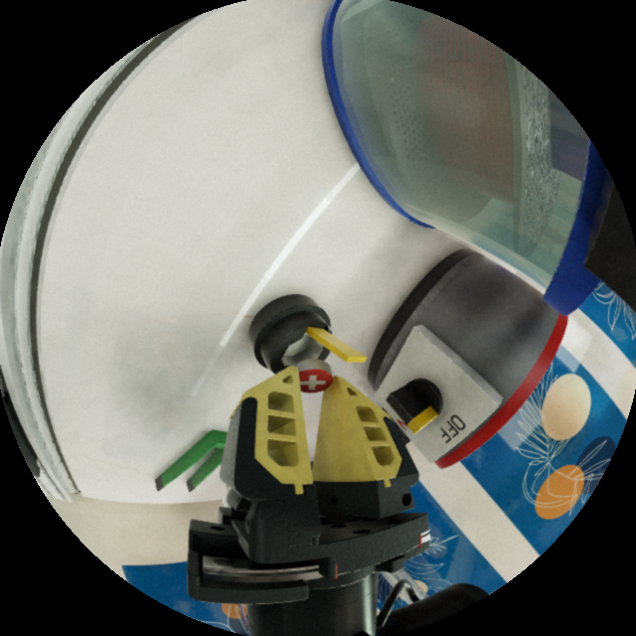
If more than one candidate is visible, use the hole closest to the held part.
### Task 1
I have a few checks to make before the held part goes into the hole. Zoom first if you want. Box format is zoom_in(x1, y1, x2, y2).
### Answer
zoom_in(240, 310, 340, 410)
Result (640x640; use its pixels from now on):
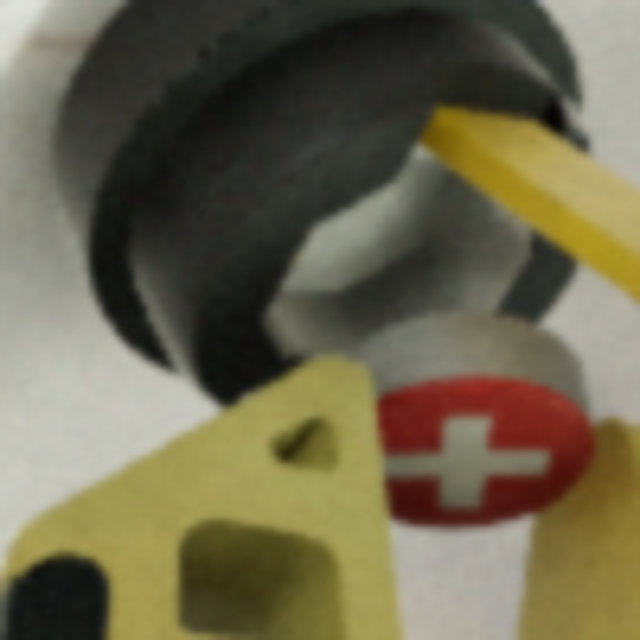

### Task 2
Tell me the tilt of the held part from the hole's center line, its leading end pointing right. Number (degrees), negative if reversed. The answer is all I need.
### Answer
22.8

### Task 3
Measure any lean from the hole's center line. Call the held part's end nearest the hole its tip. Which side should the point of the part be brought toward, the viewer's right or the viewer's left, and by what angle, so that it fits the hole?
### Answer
The viewer's left, 22.8°

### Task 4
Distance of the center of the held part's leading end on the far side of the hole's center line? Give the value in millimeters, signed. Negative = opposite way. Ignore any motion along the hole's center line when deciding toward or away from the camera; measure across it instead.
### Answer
0

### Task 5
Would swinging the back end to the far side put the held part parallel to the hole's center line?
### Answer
yes

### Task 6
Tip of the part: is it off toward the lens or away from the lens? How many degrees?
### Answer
Away from the lens, 8.2°

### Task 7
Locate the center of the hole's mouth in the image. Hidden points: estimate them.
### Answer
(397, 298)

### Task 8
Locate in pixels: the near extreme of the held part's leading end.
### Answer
(415, 314)

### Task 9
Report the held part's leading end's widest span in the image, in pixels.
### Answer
254 px

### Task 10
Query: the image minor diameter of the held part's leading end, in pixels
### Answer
149 px

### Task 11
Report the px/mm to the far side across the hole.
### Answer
6.5

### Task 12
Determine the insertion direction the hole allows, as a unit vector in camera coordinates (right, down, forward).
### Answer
[-0.49, -0.57, 0.67]

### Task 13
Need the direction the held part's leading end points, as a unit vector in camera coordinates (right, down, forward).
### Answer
[-0.09, -0.64, 0.76]

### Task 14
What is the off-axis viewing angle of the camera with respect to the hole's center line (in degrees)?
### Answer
53.7 deg

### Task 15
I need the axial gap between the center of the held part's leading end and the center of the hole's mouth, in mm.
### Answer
11 mm

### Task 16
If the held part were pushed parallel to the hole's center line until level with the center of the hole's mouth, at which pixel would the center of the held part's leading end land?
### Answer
(398, 301)
